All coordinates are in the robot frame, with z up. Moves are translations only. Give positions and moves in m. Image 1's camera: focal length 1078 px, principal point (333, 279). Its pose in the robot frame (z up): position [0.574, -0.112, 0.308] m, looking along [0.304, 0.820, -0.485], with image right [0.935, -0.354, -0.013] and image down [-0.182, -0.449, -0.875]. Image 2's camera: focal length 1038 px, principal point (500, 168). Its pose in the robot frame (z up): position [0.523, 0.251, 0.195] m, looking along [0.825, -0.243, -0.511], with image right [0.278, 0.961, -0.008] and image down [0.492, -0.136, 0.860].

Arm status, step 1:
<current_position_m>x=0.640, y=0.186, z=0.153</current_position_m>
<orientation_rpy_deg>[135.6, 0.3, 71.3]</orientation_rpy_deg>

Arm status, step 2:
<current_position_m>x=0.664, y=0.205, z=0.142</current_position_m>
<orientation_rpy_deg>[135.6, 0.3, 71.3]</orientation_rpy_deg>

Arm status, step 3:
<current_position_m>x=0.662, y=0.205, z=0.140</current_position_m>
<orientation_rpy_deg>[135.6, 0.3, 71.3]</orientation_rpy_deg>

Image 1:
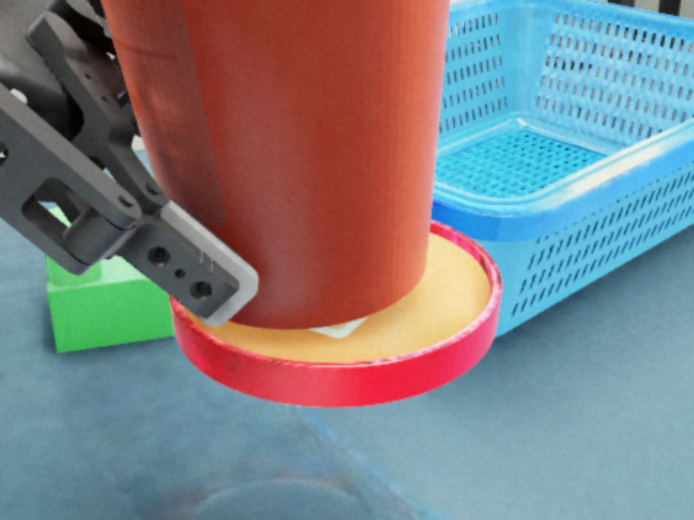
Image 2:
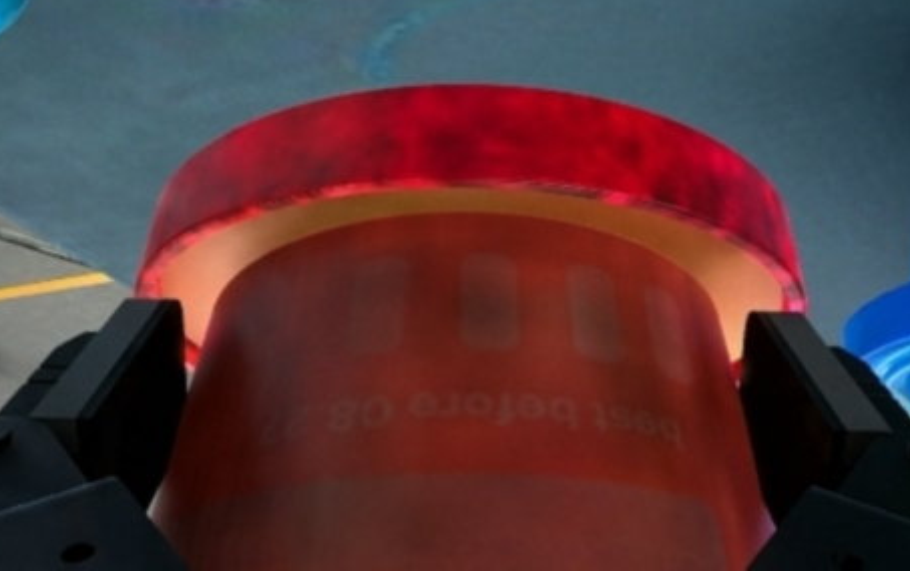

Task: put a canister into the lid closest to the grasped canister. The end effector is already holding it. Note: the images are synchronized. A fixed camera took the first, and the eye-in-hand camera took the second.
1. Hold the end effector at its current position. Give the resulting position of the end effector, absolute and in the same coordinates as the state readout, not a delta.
x=0.662, y=0.205, z=0.140
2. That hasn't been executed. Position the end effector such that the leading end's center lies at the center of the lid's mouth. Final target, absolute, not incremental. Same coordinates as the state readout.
x=0.672, y=0.203, z=0.137
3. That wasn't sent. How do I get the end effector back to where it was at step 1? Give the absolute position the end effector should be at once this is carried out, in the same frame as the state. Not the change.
x=0.640, y=0.186, z=0.153
